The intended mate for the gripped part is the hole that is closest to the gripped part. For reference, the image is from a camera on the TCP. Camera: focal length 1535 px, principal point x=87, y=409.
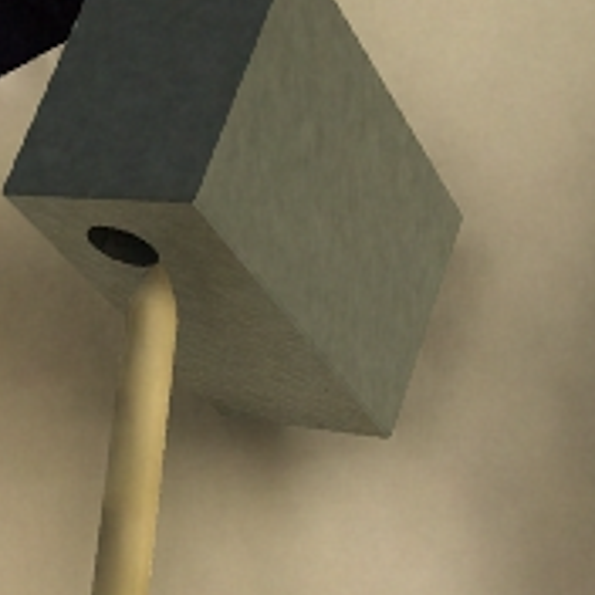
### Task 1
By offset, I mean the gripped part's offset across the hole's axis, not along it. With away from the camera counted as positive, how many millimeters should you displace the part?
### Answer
2.2 mm

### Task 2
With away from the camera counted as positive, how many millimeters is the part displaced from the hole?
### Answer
-2.2 mm

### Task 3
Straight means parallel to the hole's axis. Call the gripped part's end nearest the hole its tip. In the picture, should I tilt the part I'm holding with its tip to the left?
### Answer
No

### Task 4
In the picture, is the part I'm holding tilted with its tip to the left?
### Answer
Yes

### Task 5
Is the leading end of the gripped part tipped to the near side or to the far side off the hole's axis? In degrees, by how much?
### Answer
far side, 2°
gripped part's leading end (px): x=156, y=268
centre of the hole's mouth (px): x=122, y=246
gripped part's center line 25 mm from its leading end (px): x=131, y=491
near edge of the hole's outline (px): x=128, y=231
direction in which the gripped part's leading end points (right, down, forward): [0.12, -0.94, 0.32]
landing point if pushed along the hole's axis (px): x=162, y=253
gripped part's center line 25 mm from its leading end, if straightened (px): x=74, y=478
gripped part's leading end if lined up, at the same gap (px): x=116, y=261
